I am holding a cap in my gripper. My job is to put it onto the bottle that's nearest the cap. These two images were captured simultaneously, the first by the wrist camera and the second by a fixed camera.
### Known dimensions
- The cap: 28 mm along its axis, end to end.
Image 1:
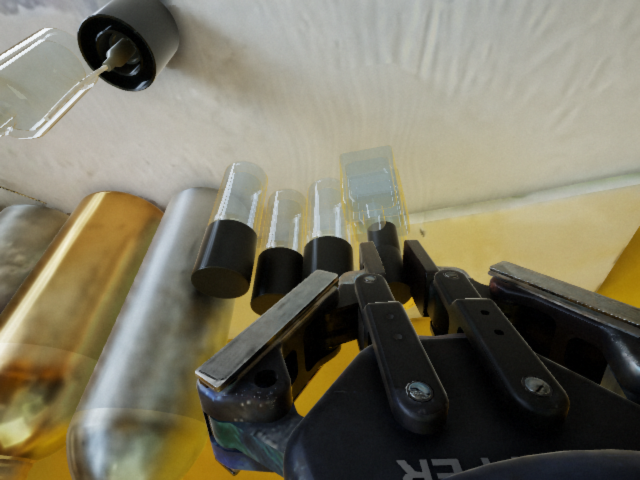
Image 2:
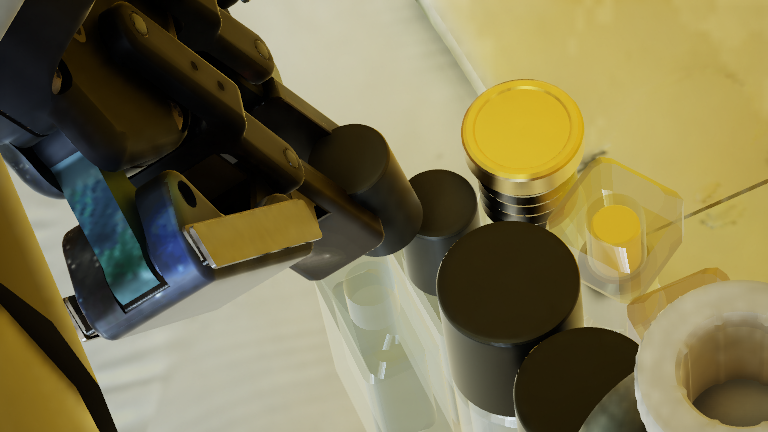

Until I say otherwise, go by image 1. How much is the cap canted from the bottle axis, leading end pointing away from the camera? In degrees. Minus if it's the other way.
10
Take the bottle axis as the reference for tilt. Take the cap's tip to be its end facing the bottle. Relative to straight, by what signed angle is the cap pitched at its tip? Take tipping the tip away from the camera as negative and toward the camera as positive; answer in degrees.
-10°
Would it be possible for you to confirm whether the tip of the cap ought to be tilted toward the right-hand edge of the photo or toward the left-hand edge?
It ought to be tilted toward the right-hand edge.
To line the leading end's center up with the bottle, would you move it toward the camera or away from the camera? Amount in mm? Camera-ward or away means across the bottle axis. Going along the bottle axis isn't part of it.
6.8 mm toward
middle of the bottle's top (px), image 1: (374, 223)
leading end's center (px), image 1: (383, 258)
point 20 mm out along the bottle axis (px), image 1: (378, 251)
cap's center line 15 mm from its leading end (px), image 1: (388, 277)
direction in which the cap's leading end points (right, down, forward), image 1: [-0.02, -0.62, 0.78]
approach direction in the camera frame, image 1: [0.01, -0.76, 0.65]
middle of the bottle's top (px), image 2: (369, 283)
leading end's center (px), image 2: (382, 220)
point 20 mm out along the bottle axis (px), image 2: (359, 239)
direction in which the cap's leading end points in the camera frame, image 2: [0.29, 0.50, 0.82]
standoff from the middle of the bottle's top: 20.1 mm
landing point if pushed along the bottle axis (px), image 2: (391, 264)
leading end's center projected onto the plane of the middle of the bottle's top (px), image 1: (379, 231)
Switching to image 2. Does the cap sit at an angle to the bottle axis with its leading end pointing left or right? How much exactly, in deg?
11° right
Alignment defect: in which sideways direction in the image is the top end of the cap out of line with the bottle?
Left
